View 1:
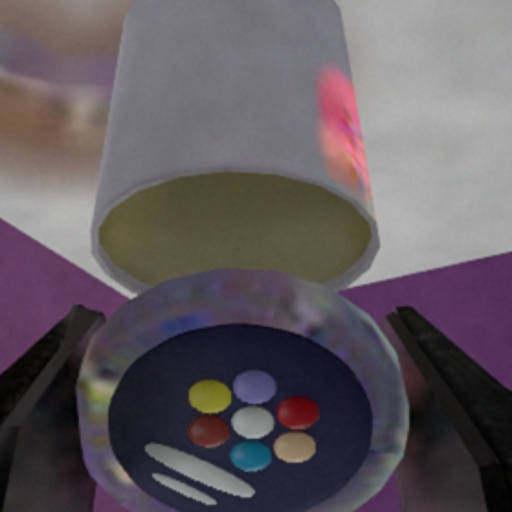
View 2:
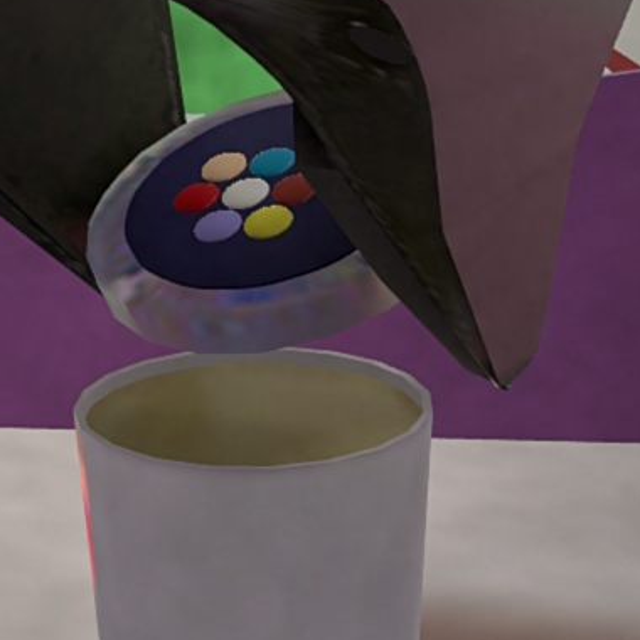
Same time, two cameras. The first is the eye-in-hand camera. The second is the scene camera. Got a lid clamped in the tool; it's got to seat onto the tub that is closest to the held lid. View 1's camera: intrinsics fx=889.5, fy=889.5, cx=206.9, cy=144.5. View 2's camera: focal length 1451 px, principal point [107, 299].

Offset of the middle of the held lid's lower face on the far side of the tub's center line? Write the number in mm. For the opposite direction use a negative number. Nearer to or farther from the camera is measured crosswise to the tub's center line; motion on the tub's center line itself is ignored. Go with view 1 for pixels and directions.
+8.5

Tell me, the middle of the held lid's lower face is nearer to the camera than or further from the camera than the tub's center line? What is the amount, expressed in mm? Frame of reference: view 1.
8.5 mm further

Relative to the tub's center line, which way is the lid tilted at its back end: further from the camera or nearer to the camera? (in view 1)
nearer

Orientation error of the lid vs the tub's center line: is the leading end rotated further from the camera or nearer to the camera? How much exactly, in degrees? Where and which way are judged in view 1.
26° further

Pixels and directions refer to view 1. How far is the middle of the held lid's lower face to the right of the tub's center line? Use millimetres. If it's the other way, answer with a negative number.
+0.6
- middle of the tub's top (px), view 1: [234, 250]
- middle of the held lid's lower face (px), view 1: [239, 402]
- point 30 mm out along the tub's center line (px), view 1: [235, 449]
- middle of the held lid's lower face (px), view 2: [280, 223]
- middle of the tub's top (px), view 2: [251, 400]
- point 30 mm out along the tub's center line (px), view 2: [244, 161]
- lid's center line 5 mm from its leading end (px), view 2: [270, 191]
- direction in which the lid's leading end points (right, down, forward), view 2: [0.32, 0.75, 0.57]
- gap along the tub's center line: 20.6 mm
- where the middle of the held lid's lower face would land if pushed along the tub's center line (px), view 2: [283, 380]
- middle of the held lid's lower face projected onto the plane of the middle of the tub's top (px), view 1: [238, 276]

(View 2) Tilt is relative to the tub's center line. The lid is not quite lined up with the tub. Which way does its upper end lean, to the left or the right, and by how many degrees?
To the left, 14°

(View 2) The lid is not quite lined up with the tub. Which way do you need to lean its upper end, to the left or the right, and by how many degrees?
To the right, 14°

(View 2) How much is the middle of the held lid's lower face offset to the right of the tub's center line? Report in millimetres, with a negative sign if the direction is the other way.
+4.1

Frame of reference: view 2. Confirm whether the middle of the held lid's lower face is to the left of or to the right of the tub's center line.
right
